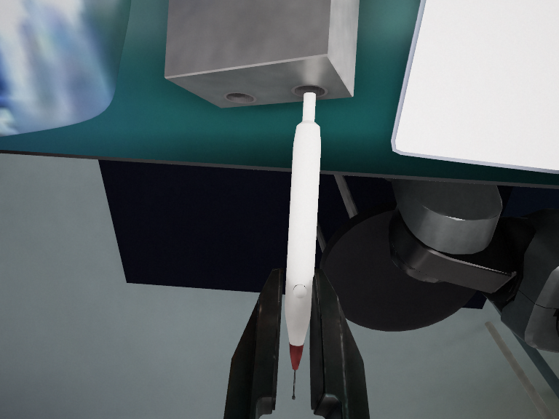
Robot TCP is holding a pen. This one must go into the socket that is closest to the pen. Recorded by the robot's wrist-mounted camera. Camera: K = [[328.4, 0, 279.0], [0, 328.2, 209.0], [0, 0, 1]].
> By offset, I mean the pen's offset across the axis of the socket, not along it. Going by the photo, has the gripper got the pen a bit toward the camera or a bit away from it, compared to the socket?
A bit toward the camera, 2 mm.
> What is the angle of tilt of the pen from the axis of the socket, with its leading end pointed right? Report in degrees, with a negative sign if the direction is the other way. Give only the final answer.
0
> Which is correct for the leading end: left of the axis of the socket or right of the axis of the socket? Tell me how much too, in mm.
0 mm
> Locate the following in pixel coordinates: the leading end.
(309, 94)
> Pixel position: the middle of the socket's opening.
(309, 91)
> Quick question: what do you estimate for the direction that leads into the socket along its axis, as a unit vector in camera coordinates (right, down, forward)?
[0.06, -1.00, 0.00]
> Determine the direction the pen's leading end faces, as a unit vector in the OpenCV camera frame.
[0.06, -1.00, 0.01]
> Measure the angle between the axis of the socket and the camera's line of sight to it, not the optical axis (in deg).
70°
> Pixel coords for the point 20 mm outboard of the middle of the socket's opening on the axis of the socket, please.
(306, 136)
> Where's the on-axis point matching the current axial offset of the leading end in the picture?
(309, 96)
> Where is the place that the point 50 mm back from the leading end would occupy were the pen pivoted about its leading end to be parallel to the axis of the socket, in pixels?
(302, 209)
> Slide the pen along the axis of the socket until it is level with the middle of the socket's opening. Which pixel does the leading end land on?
(310, 89)
